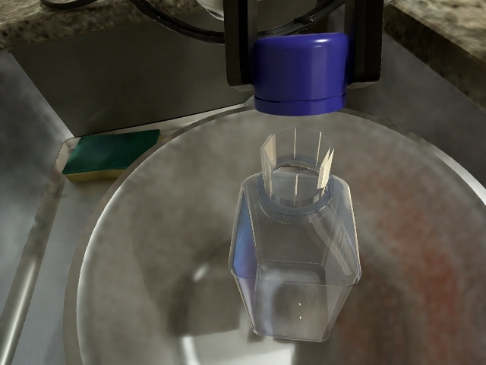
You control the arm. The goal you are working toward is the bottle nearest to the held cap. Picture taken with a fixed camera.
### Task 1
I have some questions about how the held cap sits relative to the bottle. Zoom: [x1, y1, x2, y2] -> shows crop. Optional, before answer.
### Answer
[190, 20, 400, 230]
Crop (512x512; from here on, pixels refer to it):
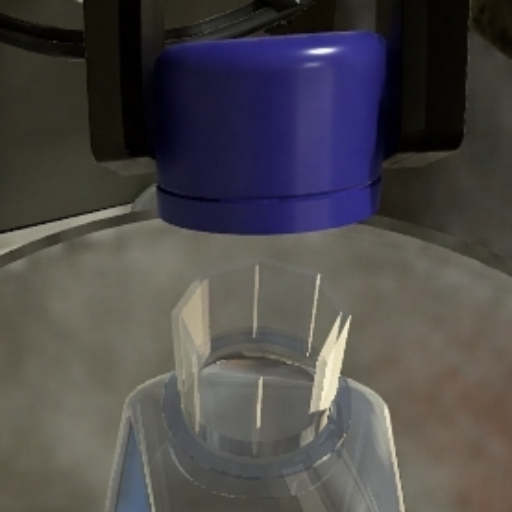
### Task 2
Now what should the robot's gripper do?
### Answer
Tilt the held cap's upper end 23° nearer to the camera, pivoting on its lower end. Move the held cap 11 mm nearer to the camera. Then slide it straight on.
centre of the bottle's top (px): (259, 313)
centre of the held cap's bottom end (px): (264, 206)
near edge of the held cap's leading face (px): (262, 235)
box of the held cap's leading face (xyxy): [157, 184, 379, 235]
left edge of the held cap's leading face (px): (158, 209)
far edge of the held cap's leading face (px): (266, 184)
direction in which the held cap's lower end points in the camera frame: [0.07, 0.88, 0.46]
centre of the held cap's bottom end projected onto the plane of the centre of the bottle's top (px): (262, 265)
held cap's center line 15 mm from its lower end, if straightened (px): (269, 108)
